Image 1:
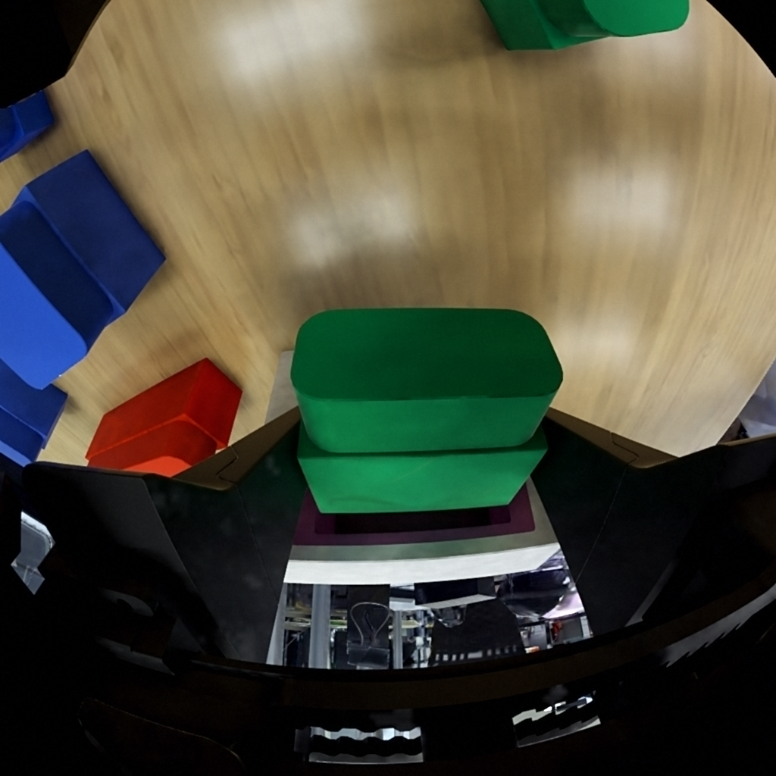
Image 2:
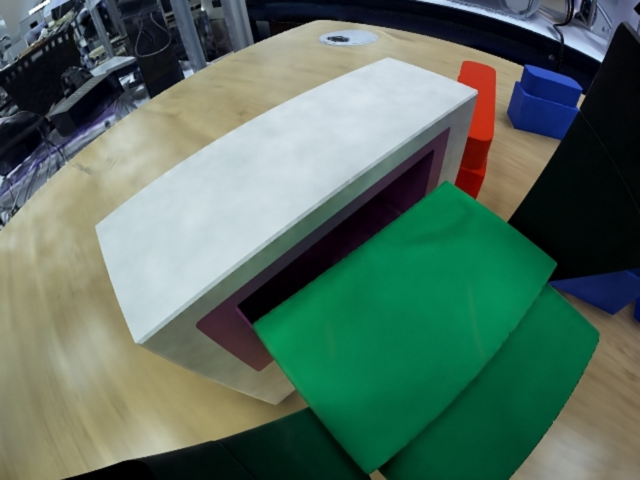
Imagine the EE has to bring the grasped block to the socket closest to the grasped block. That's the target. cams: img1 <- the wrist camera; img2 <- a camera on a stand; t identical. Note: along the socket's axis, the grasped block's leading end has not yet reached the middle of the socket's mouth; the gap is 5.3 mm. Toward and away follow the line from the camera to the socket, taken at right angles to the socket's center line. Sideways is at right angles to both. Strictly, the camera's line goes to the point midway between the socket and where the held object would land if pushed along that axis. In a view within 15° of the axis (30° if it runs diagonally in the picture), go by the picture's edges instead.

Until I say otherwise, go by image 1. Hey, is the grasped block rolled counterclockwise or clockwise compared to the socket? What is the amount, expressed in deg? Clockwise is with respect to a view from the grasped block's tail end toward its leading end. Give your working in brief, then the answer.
Across its leading end, its midline runs from (321, 470) to (501, 464)
Matched to the socket, that would run from (322, 469) to (501, 465)
So it's rolled about 1° counterclockwise
Answer: 1° counterclockwise

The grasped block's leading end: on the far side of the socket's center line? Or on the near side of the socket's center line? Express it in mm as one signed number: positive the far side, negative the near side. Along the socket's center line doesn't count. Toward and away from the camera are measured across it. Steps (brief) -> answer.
Image 1: leading end at (413, 468), socket at (410, 485)
Image 2: leading end at (365, 275), socket at (355, 253)
Let g be the gap along the axis, d the offset away from image 1's camera, and s the offset to the right in image 1
s ≈ 1.3 mm
In image 1 it looks 5.5 mm out along the axis: 0.44 g + 0.9 d - 0.01 s = 5.5
In image 2 it looks 5.9 mm out along the axis: 0.92 g + 0.34 d - 0.16 s = 5.9
Solving: g = 5.3 mm, d = 3.5 mm
Answer: 3.5

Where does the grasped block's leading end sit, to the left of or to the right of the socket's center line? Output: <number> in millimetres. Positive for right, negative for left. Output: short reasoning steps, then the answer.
Leading end at (413, 468), socket at (410, 485)
Gap along the axis ≈ 5.3 mm
Pushed straight in, it lands at (413, 475)
Its miss has a component of 3.8 px right
Scale that way ≈ 2.83 px/mm
Offset = 3.8 / 2.83 = 1.3 mm
Answer: 1.3

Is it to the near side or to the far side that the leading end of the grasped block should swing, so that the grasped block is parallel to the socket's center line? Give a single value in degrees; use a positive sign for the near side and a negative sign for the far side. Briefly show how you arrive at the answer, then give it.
Leading end at (413, 468)
50 mm back along its center line: (426, 372)
If it were straight, that would be at (408, 367)
The difference has a component of 4.8 px to the near side
At about 3.08 px/mm, that's 4.8 / 3.08 = 1.6 mm
Its tail end leans asin(1.6 / 50) = 2° that way, so its leading end points to the far side
Answer: 2

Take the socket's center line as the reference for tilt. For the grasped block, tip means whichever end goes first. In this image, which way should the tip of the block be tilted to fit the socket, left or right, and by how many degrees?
Right, 5 degrees

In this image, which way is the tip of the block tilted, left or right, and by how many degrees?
Left, 5 degrees
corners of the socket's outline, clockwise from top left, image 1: (321, 447), (494, 437), (511, 522), (313, 534)
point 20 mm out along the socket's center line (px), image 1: (408, 456)
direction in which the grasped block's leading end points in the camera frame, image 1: [-0.01, 0.63, 0.78]
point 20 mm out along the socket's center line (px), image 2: (412, 300)
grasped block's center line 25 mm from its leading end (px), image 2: (432, 339)
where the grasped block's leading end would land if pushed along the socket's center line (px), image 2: (352, 263)
